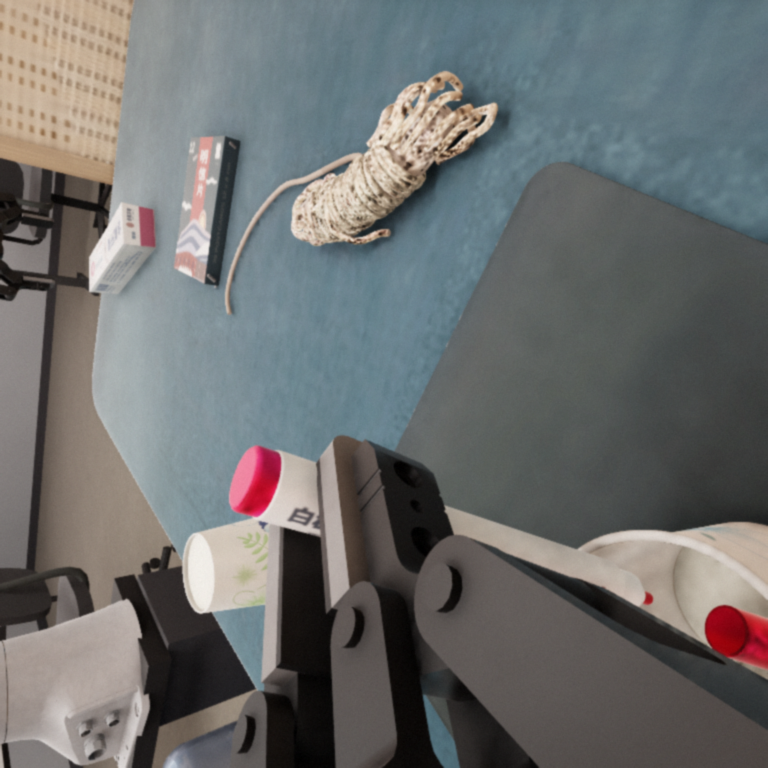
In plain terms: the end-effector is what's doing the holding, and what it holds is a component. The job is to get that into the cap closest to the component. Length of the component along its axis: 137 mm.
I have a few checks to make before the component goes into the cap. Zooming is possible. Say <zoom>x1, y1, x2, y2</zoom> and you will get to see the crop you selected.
<zoom>498, 498, 768, 768</zoom>
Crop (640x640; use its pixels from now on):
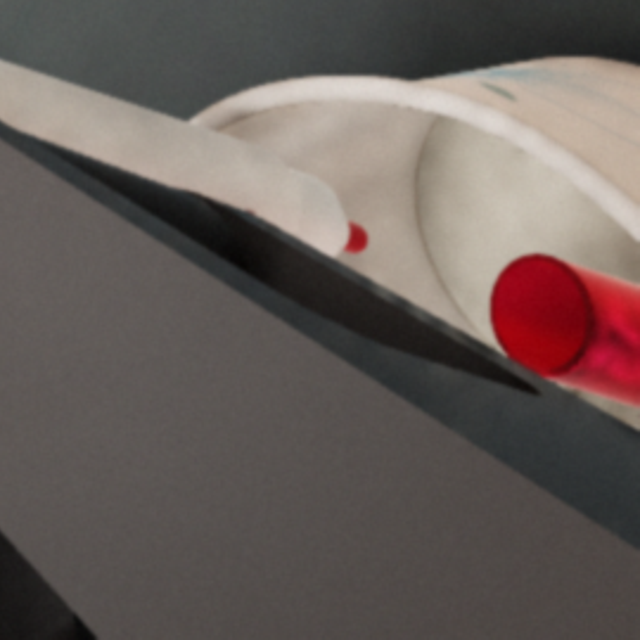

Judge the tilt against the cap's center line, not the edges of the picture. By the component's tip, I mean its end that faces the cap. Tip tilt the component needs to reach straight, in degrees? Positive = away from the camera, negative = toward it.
-15°

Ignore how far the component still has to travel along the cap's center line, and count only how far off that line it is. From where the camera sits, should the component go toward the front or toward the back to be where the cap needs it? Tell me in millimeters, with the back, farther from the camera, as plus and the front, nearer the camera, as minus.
-1.7 mm

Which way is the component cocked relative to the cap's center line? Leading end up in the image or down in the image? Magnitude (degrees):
Up, 1°

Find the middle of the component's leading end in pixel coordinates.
(358, 239)

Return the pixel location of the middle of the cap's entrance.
(538, 313)

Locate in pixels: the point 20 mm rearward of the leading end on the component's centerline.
(266, 211)

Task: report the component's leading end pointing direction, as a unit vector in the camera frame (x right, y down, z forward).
[0.80, 0.36, 0.47]

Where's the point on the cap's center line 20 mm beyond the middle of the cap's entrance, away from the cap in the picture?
(422, 275)

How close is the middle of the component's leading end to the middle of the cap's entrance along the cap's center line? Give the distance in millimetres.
29.4 mm

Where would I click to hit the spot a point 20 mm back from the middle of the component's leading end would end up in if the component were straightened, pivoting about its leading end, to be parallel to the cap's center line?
(234, 198)

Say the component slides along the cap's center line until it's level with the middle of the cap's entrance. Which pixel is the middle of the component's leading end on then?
(529, 295)
